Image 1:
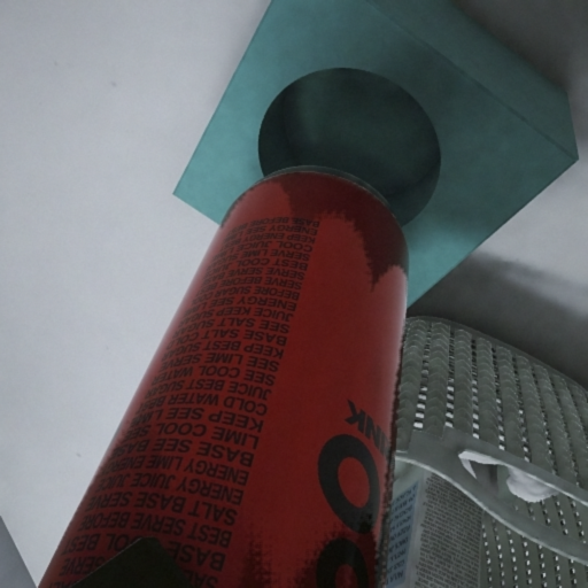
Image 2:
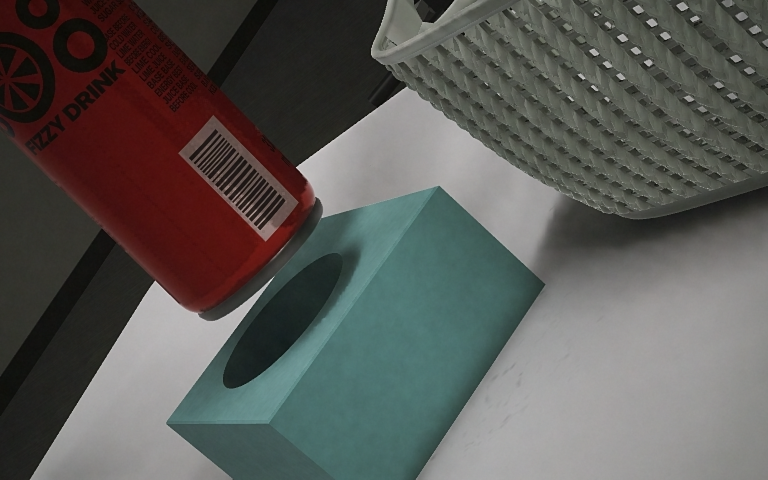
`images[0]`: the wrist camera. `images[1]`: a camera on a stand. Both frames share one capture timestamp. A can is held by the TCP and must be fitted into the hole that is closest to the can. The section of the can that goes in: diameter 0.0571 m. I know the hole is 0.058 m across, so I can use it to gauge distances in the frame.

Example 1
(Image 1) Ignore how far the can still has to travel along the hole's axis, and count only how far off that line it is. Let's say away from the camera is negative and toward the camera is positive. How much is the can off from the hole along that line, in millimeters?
-17.3 mm

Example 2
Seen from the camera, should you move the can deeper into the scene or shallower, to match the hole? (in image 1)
Shallower

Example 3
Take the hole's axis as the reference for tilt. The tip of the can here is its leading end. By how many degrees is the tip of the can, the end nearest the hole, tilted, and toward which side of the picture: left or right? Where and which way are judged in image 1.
5.0° to the left
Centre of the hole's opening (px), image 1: (345, 161)
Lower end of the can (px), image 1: (316, 240)
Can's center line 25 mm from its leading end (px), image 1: (302, 293)
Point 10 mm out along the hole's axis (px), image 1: (338, 177)
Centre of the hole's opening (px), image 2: (282, 319)
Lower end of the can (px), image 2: (265, 263)
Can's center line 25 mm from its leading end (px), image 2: (211, 208)
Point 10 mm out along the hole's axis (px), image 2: (260, 300)
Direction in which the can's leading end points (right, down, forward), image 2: [0.68, 0.70, 0.22]
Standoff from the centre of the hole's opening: 20.3 mm
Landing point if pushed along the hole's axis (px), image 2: (311, 303)
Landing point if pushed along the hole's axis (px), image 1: (331, 206)

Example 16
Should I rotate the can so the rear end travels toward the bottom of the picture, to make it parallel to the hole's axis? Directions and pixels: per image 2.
Yes

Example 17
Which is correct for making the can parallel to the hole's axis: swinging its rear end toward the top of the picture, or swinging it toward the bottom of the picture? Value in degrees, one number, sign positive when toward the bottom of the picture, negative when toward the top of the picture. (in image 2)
4.0

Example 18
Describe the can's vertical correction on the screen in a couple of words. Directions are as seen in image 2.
Move it down

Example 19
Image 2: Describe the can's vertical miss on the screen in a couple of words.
Too far up
